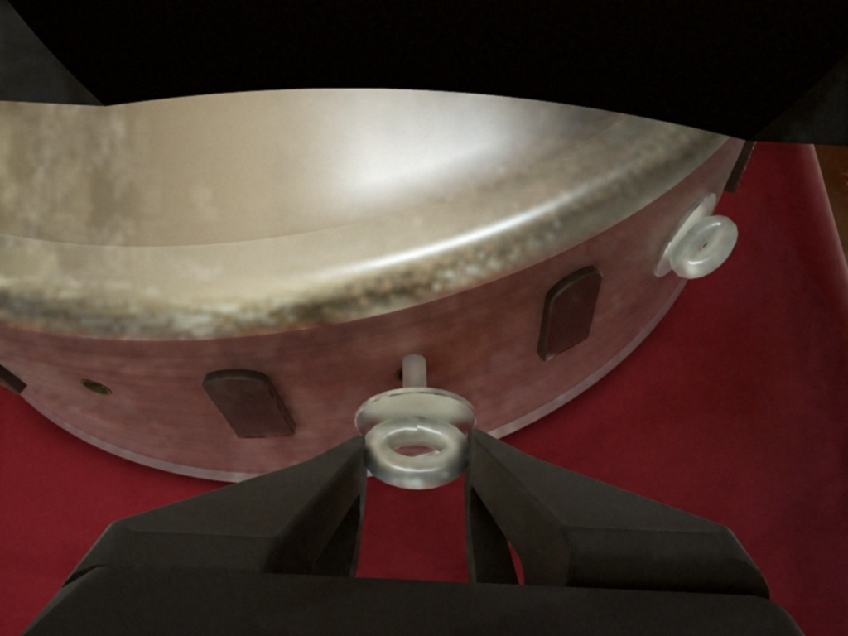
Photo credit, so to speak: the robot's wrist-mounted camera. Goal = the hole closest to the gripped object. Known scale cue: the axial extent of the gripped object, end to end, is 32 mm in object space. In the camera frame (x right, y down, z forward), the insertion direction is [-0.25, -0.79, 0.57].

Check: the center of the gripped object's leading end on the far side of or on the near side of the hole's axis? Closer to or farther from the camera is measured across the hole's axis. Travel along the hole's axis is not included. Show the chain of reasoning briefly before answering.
Leading end at (414, 360), hole at (409, 374)
Gap along the axis ≈ 1.3 mm
Pushed straight in, it lands at (412, 356)
Its miss has a component of 16.1 px to the near side
Scale that way ≈ 2.06 px/mm
Offset = 16.1 / 2.06 = 7.8 mm
So: Near side

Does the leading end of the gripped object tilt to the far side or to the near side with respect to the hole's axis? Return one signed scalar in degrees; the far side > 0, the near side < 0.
3

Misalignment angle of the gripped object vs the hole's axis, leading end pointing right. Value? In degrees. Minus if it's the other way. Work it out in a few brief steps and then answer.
Leading end at (414, 360)
30 mm back along its center line: (417, 480)
If it were straight, that would be at (448, 477)
The difference has a component of 30.7 px left
At about 4.74 px/mm, that's 30.7 / 4.74 = 6.5 mm
Its tail end leans asin(6.5 / 30) = 13° that way, so its leading end points right
So: 13
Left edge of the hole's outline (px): (397, 377)
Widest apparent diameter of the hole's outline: 25 px
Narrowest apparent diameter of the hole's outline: 12 px
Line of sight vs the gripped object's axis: 57 degrees
